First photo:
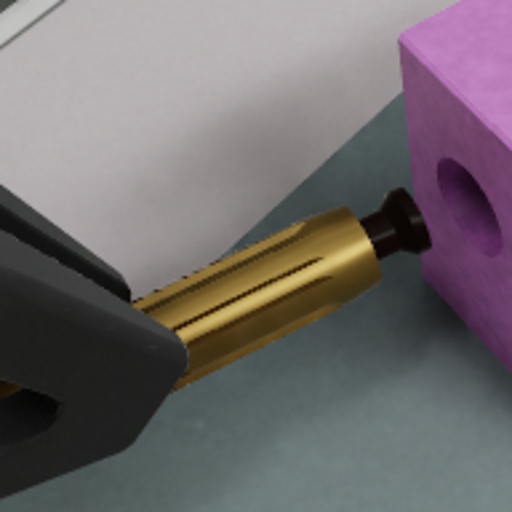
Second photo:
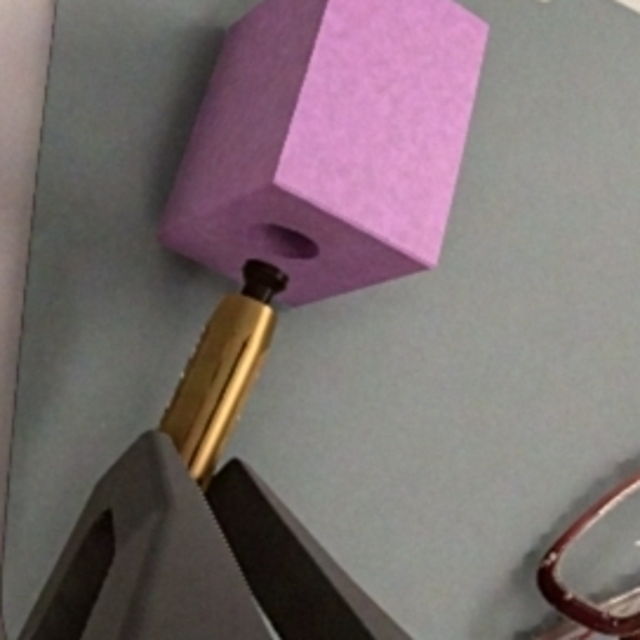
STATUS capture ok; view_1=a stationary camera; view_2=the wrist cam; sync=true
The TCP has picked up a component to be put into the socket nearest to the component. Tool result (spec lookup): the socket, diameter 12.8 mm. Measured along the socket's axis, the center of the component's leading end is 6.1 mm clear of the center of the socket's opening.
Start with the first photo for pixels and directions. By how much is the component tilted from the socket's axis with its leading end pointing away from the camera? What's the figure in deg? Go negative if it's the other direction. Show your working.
If it were straight, the component would be seen about 71° from end-on
It's seen about 77° from end-on
Its rear end leans 77 - 71 = 6° away from the camera, so its leading end points towards the camera
Final answer: -6
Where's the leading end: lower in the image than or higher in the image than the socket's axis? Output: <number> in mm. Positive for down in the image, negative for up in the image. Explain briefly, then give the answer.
Leading end at [416, 217], socket at [469, 207]
Gap along the axis ≈ 6.1 mm
Pushed straight in, it lands at [460, 191]
Its miss has a component of 18.1 px up in the image
Scale that way ≈ 8.85 px/mm
Offset = 18.1 / 8.85 = 2.0 mm
Final answer: -2.0
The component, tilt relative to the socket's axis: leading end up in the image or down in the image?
Down
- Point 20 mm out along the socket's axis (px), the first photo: [321, 293]
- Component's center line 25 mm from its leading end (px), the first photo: [214, 316]
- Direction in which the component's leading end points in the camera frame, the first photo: [0.86, -0.44, 0.27]
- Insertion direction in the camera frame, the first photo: [0.80, -0.48, 0.36]
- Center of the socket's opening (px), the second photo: [281, 241]
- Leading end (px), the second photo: [267, 270]
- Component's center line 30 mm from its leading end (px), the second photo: [189, 440]
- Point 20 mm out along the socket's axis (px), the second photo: [246, 356]
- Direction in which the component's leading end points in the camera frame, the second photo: [0.42, -0.86, 0.29]
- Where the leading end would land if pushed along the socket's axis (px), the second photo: [277, 236]
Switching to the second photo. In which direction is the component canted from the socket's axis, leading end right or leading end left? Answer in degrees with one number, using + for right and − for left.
7
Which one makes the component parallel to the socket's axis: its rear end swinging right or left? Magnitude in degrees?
Right, 7 degrees
